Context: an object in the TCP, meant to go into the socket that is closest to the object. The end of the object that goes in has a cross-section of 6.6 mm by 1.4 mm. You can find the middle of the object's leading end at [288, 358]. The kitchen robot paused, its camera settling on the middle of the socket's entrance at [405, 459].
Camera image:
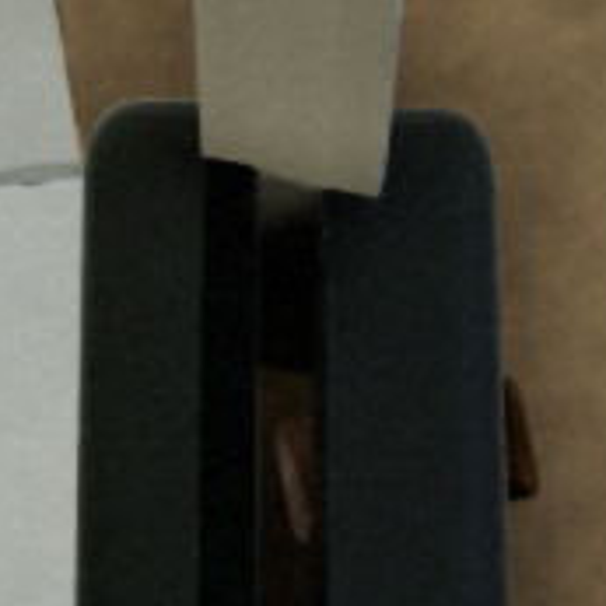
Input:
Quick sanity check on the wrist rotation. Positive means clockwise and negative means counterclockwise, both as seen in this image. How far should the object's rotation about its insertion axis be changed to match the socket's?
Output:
-22°
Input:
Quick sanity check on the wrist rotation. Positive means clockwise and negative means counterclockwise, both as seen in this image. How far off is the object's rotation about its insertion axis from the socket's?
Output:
22°
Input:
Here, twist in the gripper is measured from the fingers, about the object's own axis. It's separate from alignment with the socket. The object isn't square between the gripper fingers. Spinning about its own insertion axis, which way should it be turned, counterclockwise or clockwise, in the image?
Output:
counterclockwise
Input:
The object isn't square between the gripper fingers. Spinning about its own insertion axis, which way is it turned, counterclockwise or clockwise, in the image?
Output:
clockwise
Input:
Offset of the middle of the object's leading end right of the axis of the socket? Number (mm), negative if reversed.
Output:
-4
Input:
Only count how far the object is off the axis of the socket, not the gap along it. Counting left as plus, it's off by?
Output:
4 mm
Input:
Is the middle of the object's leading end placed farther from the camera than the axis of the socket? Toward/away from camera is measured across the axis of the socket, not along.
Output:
Yes
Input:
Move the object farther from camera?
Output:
No
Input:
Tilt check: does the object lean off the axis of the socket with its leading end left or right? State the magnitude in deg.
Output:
Left, 6°
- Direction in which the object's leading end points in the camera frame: [0.03, 0.32, 0.95]
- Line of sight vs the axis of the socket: 18°
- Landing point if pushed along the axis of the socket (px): [299, 394]
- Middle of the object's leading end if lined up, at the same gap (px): [398, 424]
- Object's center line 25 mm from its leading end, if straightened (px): [213, 115]
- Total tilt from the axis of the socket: 7°
